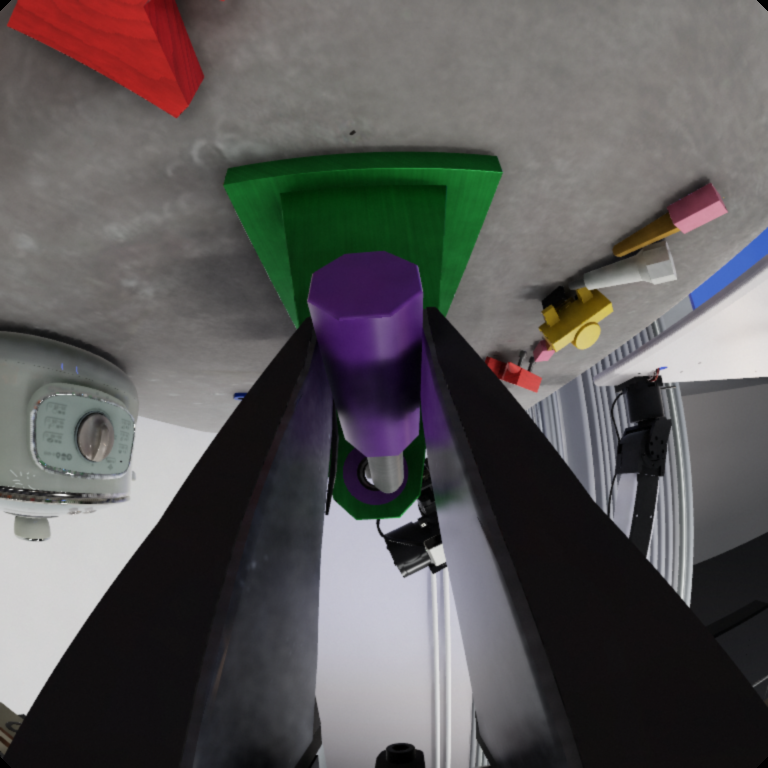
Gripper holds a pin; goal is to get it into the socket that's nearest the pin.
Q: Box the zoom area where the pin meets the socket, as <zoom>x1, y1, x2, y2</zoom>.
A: <zoom>340, 440, 470, 570</zoom>
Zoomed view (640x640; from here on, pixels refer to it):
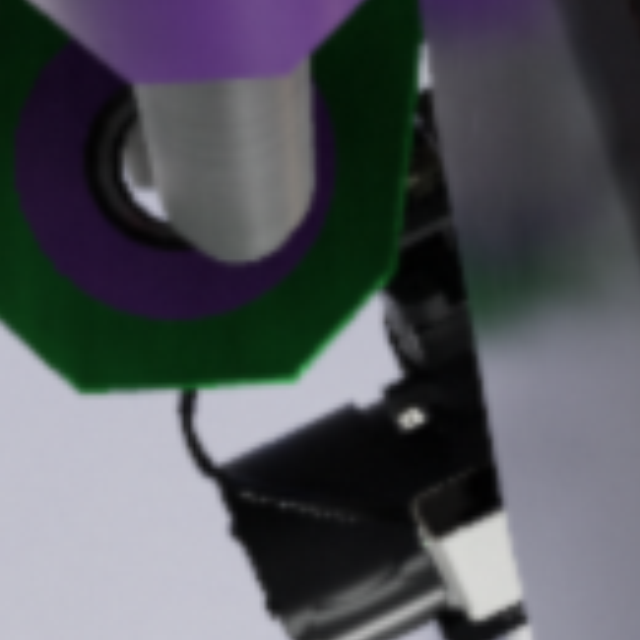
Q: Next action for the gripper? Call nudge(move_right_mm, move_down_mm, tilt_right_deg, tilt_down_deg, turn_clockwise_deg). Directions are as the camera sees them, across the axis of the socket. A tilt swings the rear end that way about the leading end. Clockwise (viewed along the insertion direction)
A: nudge(-3.5, -2.8, 3, 23, 0)
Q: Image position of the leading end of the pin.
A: (238, 212)
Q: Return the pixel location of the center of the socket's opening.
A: (175, 160)
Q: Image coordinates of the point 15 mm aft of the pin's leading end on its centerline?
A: (223, 86)
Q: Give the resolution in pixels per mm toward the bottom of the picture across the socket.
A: 17.8
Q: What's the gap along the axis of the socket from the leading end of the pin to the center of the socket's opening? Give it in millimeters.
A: Unclear from nearly end-on: about 2 to 13 mm. A look from the side would help.
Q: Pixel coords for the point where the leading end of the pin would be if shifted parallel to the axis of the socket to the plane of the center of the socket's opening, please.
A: (238, 211)
